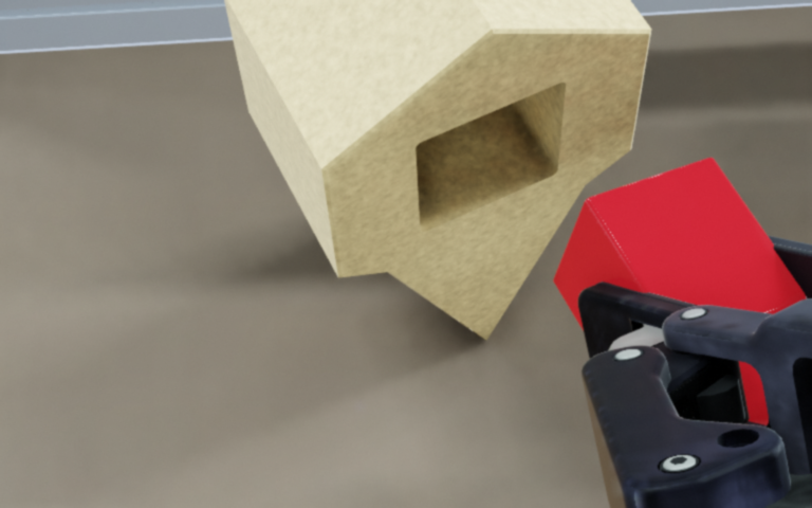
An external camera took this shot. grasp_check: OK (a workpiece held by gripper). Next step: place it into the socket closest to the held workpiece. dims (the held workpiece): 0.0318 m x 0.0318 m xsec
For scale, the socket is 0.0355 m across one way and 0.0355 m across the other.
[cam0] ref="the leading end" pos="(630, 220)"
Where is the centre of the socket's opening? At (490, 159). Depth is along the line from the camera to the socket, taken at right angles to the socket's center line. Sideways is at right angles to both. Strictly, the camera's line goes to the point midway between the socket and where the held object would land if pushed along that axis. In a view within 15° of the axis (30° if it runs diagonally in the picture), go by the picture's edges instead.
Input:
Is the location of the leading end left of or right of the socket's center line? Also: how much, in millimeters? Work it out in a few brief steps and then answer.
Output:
Leading end at (630, 220), socket at (490, 159)
Gap along the axis ≈ 26.7 mm
Pushed straight in, it lands at (569, 129)
Its miss has a component of 82.7 px right
Scale that way ≈ 4.56 px/mm
Offset = 82.7 / 4.56 = 18.1 mm
Answer: Right, 18.1 mm
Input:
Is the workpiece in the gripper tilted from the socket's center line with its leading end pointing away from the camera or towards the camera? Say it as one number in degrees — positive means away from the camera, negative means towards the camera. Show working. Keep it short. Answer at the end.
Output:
If it were straight, the workpiece would be seen about 66° from end-on
It's seen about 66° from end-on
Its rear end leans 66 - 66 = 0°
Answer: 0
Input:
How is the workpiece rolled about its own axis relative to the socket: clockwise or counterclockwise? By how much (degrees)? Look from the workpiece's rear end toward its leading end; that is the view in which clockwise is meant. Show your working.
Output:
Across its leading end, its midline runs from (567, 241) to (692, 199)
Matched to the socket, that would run from (565, 248) to (695, 192)
So it's rolled about 10° clockwise
Answer: Clockwise, 10°
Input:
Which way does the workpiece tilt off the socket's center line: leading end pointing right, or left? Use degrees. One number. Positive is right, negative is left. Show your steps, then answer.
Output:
Leading end at (630, 220)
50 mm back along its center line: (756, 414)
If it were straight, that would be at (759, 410)
The difference has a component of 4.4 px left
At about 5.09 px/mm, that's 4.4 / 5.09 = 0.9 mm
Its rear end leans asin(0.9 / 50) = 1° that way, so its leading end points right
Answer: +1
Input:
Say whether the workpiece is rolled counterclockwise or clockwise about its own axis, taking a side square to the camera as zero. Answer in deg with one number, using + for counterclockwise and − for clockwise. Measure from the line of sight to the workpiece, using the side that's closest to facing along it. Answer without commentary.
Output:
-31
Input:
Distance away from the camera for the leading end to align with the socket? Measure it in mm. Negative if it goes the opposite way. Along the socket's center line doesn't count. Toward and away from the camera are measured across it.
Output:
-8.2
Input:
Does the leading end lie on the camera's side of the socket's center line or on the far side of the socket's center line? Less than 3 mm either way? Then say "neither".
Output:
Far side
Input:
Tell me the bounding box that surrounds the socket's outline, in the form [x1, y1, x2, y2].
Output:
[415, 80, 566, 233]
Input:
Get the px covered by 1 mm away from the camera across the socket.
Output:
2.2
